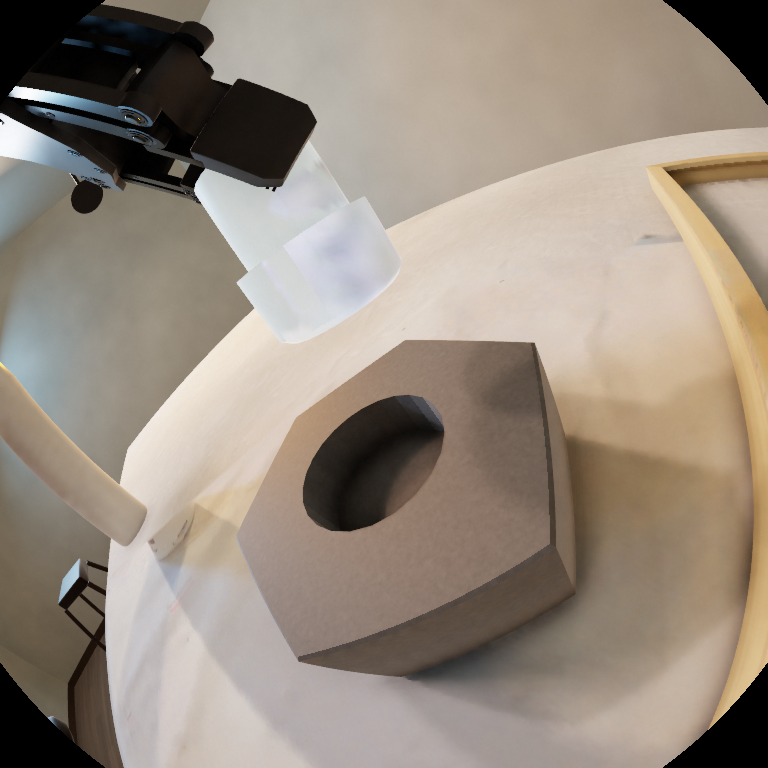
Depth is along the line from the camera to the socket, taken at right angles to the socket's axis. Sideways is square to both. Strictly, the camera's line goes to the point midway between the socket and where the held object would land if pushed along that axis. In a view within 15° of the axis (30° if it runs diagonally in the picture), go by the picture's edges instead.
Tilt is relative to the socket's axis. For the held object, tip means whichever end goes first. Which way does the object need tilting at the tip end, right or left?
Right

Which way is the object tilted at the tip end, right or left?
Left

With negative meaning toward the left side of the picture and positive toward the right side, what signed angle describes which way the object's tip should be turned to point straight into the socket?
+3.0°

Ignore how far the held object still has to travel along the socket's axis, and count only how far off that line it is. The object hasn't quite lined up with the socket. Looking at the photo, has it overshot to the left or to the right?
It has overshot to the right.

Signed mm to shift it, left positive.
20.4 mm

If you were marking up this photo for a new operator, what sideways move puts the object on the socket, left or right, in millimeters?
Left, 20.4 mm

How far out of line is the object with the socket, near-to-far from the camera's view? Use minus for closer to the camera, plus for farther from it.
+17.0 mm

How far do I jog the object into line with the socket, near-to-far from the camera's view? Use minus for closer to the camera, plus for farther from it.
-17.0 mm

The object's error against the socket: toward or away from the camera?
Away
